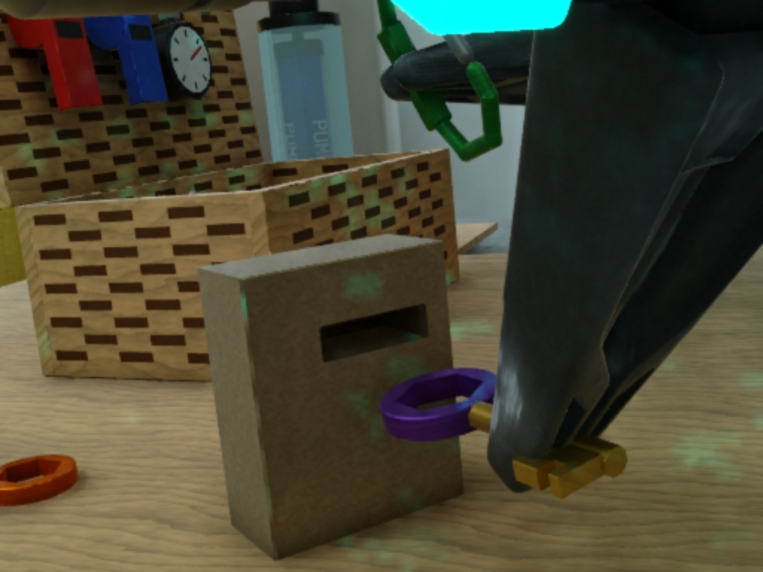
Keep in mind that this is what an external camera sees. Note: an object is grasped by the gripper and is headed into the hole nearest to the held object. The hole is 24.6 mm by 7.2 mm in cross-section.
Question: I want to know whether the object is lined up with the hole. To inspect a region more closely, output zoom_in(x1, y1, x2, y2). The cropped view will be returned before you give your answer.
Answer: zoom_in(210, 132, 650, 572)
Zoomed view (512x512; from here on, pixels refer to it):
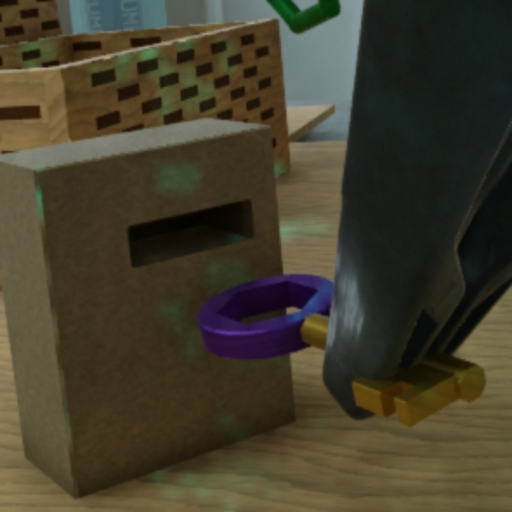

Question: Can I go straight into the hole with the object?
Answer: No. Twist the object 8° clockwise, as seen from its rear end. Shift the object 8.8 mm toward the top of the picture and 2.9 mm nearer to the camera. Then slide it straight in.

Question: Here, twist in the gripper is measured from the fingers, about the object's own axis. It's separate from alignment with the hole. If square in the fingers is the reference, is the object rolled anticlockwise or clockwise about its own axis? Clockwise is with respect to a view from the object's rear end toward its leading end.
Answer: Anticlockwise
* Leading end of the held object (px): [230, 301]
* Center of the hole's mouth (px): [193, 232]
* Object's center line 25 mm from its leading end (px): [327, 334]
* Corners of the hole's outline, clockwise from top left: [127, 226], [251, 198], [254, 238], [131, 268]
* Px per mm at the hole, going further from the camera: 5.0
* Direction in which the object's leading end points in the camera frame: [-0.53, -0.09, 0.85]
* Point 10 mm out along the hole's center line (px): [224, 241]
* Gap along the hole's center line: 12.6 mm
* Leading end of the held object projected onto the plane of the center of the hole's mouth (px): [190, 286]
